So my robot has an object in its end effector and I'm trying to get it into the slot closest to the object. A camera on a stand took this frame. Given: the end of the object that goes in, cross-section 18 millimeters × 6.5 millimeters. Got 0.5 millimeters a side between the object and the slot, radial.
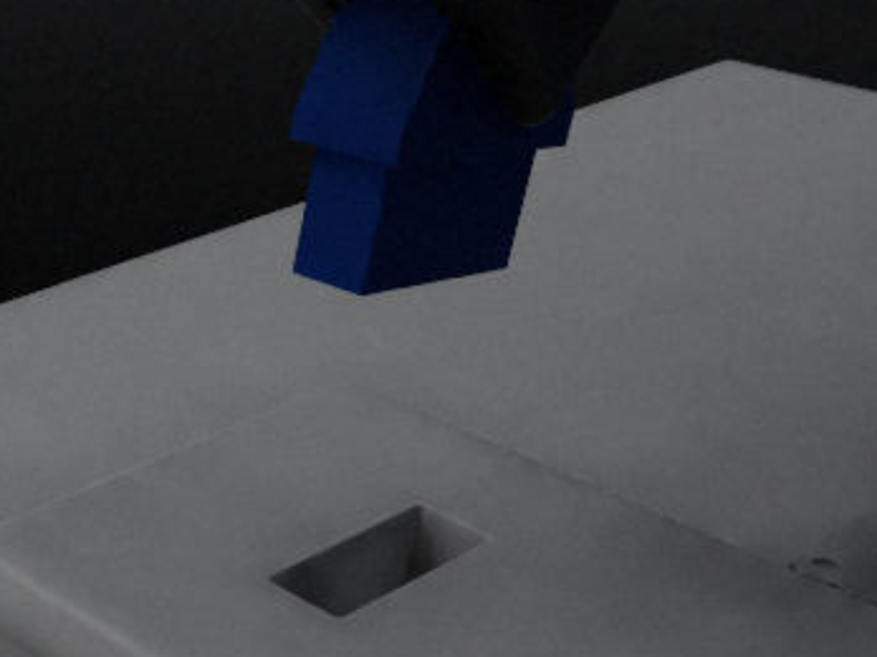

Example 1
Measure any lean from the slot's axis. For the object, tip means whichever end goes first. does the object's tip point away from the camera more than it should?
no
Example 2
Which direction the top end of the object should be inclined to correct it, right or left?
It should be inclined to the left.
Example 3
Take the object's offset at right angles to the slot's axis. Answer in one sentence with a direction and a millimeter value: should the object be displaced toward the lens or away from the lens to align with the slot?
It should be displaced 1 mm toward the lens.
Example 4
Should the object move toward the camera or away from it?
toward
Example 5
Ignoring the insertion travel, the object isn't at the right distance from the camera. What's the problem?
It's too far from the camera.
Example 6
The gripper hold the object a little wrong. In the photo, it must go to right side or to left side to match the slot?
Right side
